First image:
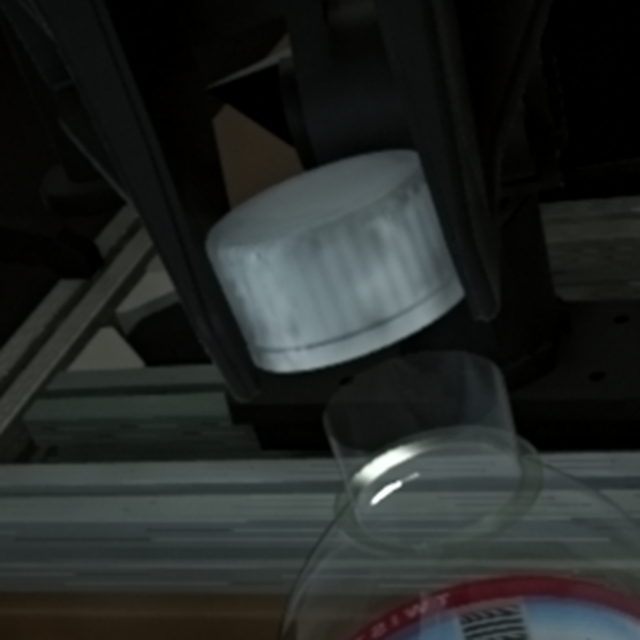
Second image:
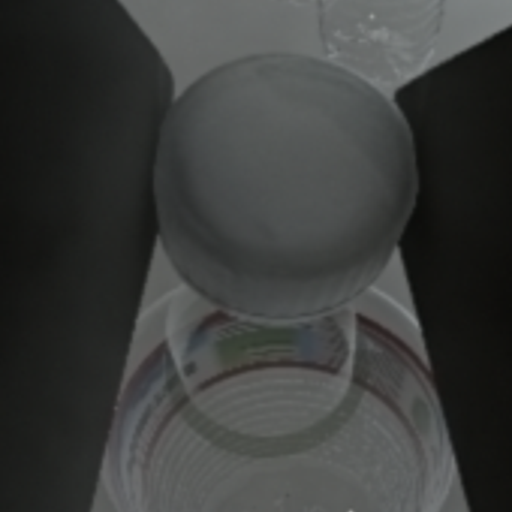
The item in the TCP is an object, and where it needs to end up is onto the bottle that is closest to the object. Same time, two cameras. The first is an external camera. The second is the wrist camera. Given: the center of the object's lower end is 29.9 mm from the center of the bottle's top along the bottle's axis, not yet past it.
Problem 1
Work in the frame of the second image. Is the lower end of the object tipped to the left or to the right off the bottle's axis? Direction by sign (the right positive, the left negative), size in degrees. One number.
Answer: -6

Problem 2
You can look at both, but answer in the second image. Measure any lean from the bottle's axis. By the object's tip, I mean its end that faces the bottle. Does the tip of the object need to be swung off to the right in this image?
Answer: Yes.

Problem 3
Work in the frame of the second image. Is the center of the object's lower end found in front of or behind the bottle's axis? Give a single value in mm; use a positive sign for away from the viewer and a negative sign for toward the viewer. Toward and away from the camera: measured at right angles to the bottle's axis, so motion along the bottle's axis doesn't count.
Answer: 6.6

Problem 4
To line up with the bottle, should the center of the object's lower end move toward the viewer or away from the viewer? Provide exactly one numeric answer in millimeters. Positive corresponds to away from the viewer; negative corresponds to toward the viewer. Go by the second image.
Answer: -6.6

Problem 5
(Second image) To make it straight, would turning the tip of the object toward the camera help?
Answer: Yes

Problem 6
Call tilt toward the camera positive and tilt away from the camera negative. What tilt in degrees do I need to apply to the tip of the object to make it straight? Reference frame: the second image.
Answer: +9°

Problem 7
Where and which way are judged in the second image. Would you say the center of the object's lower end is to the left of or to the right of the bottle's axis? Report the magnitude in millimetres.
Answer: right, 3.5 mm

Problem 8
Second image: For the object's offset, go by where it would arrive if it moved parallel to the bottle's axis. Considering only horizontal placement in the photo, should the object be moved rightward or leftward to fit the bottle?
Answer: It should be moved leftward.
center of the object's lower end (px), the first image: (361,314)
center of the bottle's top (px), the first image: (436,484)
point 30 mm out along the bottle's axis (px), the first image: (381,282)
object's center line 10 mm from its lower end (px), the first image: (329,232)
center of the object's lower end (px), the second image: (278,211)
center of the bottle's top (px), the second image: (266,360)
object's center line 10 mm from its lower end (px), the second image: (284,172)
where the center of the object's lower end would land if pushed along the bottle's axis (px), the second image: (285,319)
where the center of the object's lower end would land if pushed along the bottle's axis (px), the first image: (420,516)

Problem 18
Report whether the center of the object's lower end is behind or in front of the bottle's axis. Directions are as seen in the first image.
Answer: in front

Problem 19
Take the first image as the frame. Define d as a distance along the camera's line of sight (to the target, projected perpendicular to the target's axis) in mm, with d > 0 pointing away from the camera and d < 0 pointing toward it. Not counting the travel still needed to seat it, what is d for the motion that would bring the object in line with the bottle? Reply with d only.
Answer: 6.6
